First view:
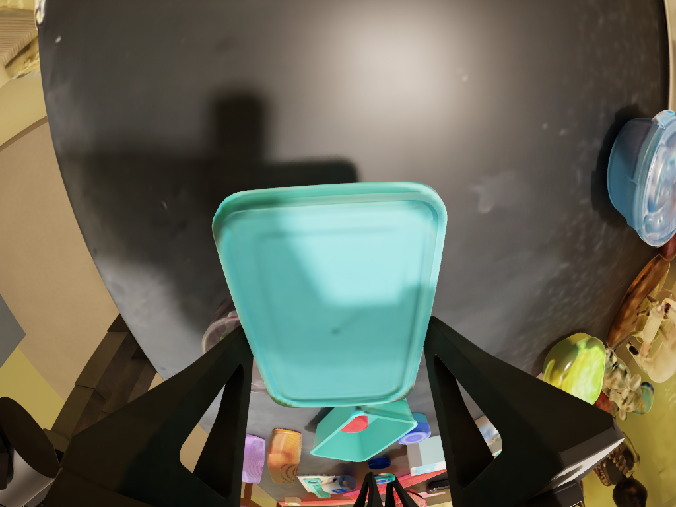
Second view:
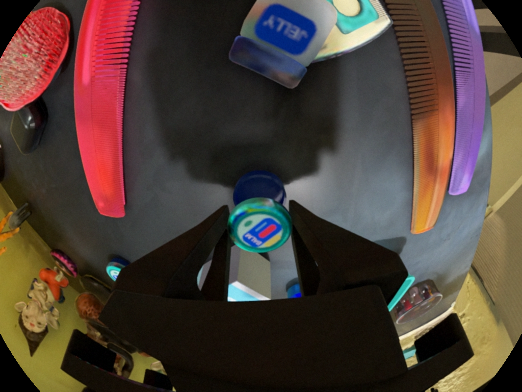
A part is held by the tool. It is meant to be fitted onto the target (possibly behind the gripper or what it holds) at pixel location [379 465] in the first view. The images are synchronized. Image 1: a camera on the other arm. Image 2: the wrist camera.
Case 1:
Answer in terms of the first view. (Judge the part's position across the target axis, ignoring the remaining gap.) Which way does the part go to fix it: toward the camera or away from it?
Away from the camera, 4 mm.
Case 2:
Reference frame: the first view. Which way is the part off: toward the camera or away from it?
Toward the camera, 4 mm.
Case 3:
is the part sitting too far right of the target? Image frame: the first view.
yes
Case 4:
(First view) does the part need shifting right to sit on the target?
no
